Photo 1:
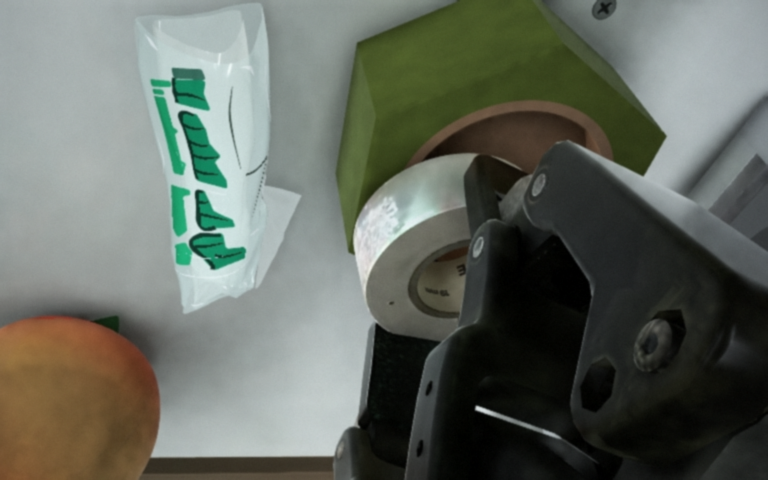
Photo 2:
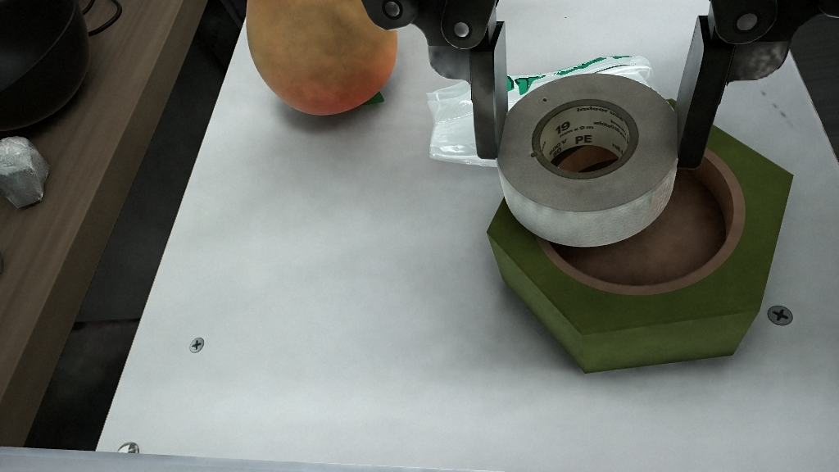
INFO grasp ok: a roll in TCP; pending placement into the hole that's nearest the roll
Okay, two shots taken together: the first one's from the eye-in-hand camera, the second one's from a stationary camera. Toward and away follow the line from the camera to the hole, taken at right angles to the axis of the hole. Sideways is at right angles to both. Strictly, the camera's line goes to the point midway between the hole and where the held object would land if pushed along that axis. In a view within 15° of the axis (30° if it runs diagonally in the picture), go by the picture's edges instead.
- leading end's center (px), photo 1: (447, 229)
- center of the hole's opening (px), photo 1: (502, 197)
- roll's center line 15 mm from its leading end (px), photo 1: (460, 267)
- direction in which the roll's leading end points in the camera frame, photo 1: [-0.17, -0.69, 0.70]
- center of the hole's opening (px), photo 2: (631, 204)
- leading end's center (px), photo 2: (584, 176)
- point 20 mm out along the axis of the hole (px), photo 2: (634, 165)
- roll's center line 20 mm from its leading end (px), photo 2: (583, 137)
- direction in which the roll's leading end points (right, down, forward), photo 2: [0.27, 0.50, 0.83]
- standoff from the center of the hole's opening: 1.1 mm
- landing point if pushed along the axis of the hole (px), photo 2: (584, 178)
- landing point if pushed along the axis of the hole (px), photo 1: (446, 226)

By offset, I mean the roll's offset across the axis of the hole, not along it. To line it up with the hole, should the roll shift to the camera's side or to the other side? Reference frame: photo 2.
the camera's side

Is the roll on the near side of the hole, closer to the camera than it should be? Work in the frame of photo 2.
No

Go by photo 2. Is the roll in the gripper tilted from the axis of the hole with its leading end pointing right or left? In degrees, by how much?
left, 1°

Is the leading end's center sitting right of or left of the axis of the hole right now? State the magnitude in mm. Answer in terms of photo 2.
left, 14.5 mm

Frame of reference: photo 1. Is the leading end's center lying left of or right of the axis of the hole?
left
